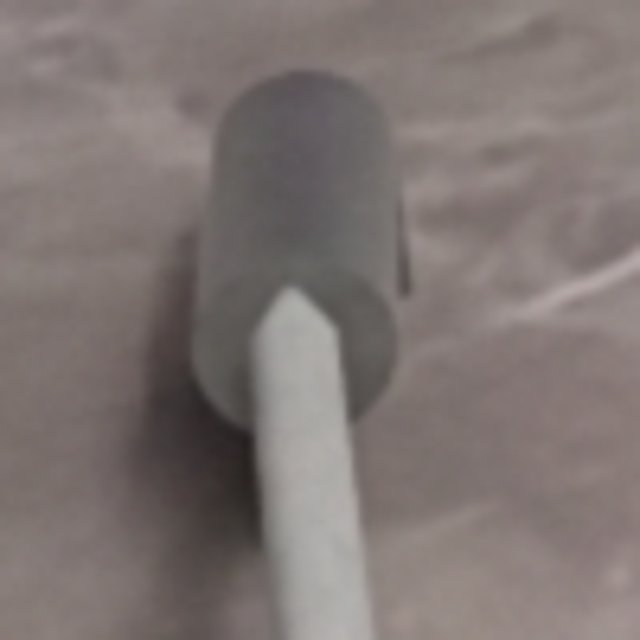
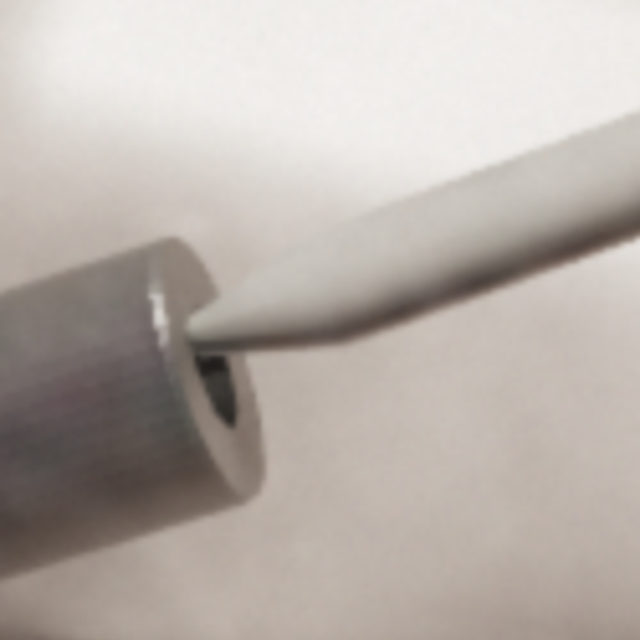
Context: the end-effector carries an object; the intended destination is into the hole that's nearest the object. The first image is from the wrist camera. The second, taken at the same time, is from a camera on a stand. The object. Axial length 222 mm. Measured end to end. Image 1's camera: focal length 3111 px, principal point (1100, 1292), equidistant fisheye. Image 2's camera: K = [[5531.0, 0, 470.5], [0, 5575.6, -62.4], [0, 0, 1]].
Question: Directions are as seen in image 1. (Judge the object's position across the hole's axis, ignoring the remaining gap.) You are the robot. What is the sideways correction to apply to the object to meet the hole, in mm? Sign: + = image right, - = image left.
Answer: +0.6 mm
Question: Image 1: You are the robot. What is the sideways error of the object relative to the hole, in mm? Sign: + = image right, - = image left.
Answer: -0.6 mm
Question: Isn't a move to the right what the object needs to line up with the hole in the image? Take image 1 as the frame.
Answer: Yes
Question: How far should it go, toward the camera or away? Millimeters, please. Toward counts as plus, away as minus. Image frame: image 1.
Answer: -4.1 mm
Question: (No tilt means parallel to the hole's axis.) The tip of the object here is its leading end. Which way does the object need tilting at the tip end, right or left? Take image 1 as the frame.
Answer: Right
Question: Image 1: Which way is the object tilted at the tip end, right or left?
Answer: Left
